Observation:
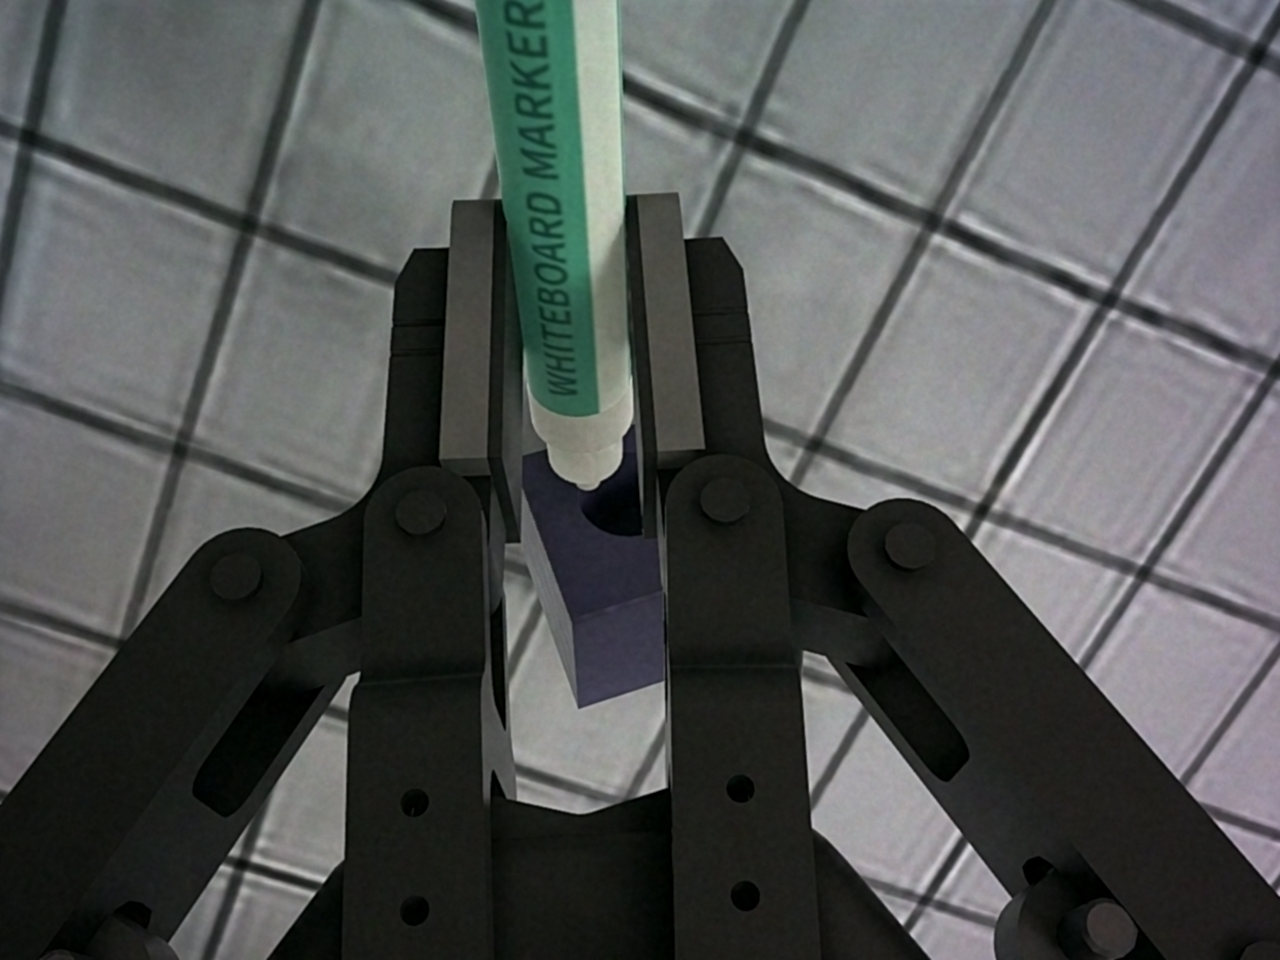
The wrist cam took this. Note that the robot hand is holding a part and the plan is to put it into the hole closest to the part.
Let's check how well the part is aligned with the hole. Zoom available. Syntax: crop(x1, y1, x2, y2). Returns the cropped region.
crop(430, 310, 710, 590)
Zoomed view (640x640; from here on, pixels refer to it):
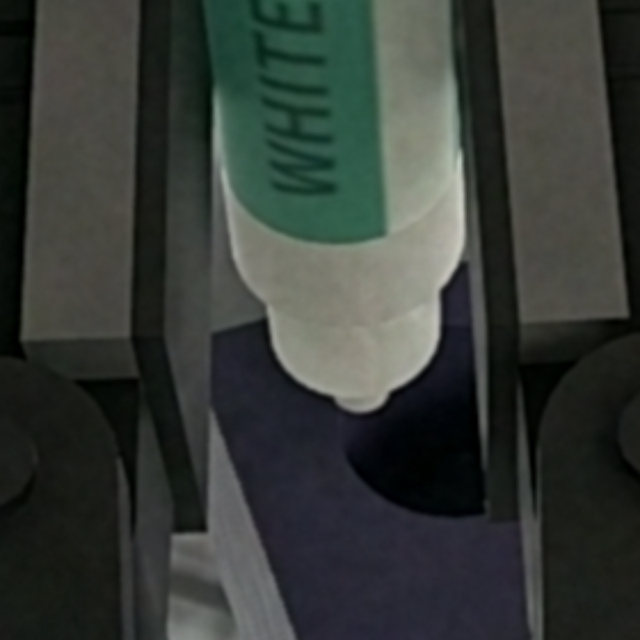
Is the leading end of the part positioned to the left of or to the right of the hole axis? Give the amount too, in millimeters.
6.3 mm left
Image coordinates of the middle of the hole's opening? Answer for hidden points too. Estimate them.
(452, 419)
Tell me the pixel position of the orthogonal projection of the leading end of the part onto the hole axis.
(452, 403)
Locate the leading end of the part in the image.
(362, 404)
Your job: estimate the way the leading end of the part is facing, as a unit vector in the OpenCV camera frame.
[0.01, 0.57, 0.82]
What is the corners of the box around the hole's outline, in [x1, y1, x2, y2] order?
[337, 325, 567, 517]
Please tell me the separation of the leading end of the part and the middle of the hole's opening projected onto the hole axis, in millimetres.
2.0
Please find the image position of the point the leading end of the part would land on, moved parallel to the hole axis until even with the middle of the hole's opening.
(362, 420)
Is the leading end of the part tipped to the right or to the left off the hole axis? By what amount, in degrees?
1° right
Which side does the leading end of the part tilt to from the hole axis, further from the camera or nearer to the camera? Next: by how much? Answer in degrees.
1° nearer
